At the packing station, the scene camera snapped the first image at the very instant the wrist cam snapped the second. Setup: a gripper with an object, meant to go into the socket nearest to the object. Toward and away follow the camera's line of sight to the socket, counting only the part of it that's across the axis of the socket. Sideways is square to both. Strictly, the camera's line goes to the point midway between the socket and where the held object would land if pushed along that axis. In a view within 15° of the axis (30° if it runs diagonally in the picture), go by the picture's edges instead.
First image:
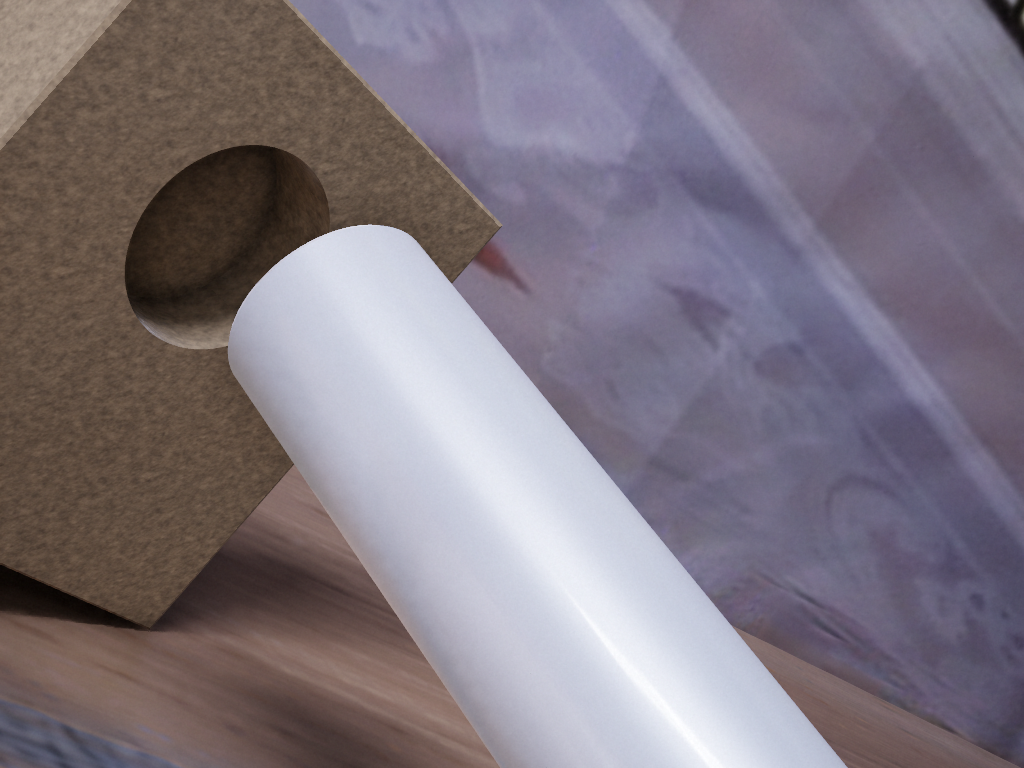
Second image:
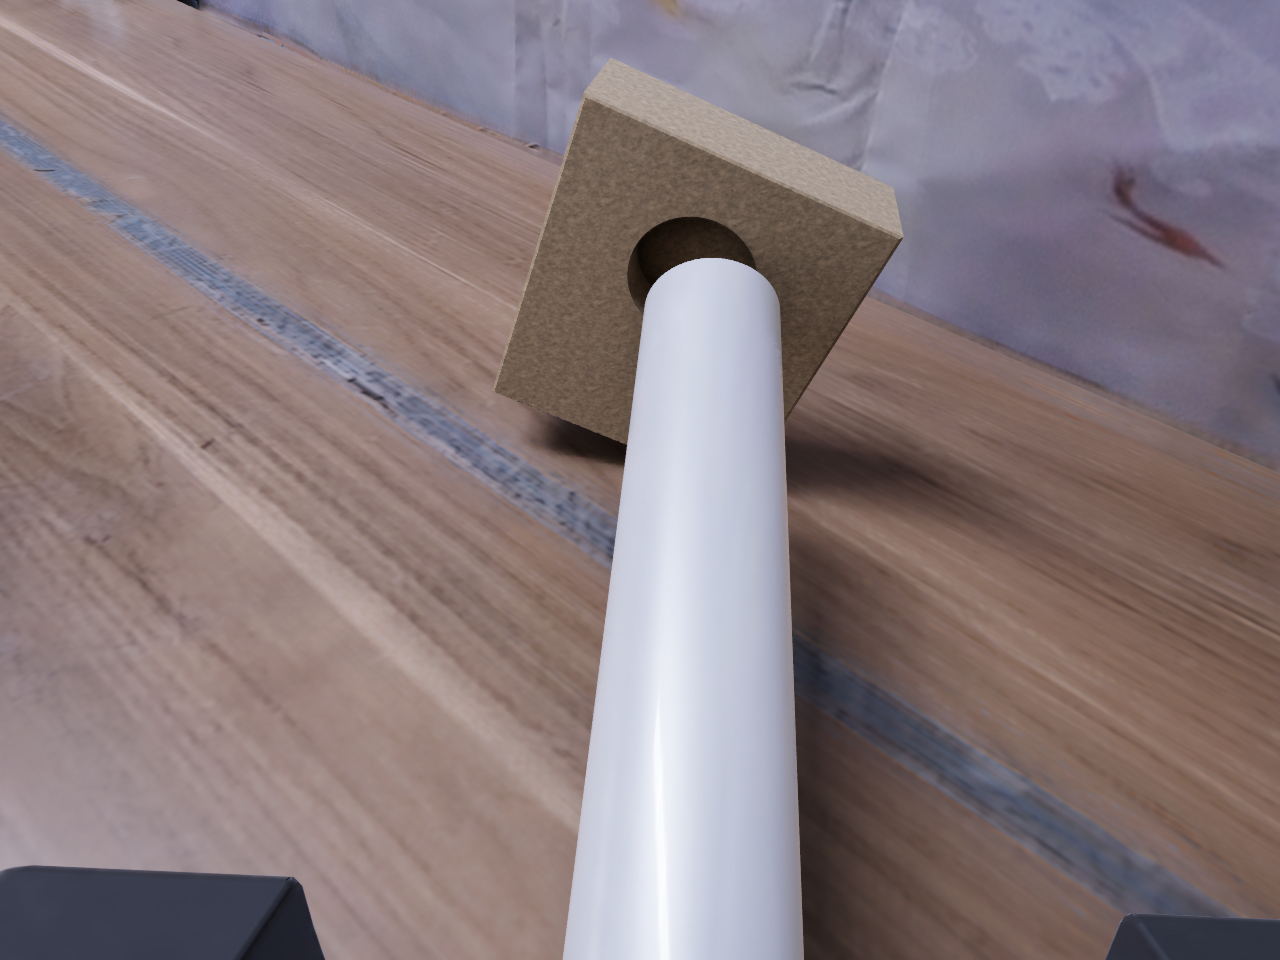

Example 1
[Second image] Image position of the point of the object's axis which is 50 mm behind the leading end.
[706, 431]
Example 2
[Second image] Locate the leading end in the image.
[711, 311]
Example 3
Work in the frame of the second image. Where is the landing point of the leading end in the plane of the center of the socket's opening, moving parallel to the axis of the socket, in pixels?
[717, 280]
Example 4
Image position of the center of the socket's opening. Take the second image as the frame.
[691, 280]
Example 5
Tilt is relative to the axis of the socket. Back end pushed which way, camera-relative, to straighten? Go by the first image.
Toward the camera.
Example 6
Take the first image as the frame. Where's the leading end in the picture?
[325, 307]
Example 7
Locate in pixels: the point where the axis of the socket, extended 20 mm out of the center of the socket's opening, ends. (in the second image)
[684, 309]
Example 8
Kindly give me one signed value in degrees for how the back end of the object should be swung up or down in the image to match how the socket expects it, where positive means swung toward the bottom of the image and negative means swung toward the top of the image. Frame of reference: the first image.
-8°
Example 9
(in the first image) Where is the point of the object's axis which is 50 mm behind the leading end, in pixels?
[470, 502]
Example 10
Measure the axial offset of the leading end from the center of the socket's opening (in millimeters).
21.1 mm
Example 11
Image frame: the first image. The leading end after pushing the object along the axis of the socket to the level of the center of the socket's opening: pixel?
[268, 254]
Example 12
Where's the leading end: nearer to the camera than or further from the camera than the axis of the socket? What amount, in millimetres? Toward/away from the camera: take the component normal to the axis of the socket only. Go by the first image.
Further, 7.5 mm
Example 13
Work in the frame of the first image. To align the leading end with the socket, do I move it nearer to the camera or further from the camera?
Nearer
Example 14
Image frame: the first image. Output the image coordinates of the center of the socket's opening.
[231, 250]
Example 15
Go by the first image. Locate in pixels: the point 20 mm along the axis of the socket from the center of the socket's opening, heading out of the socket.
[284, 301]
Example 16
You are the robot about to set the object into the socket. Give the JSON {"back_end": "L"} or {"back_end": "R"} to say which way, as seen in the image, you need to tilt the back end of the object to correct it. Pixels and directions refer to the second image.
{"back_end": "L"}
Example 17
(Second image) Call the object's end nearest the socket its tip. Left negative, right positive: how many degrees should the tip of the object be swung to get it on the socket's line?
6°
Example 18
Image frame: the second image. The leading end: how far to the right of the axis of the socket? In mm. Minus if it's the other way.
8.4
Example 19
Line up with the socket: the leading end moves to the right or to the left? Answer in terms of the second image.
Left
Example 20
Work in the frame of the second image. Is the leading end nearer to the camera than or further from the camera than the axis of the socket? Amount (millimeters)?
Nearer, 2.1 mm
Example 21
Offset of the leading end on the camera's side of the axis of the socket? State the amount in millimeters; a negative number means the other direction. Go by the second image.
2.1
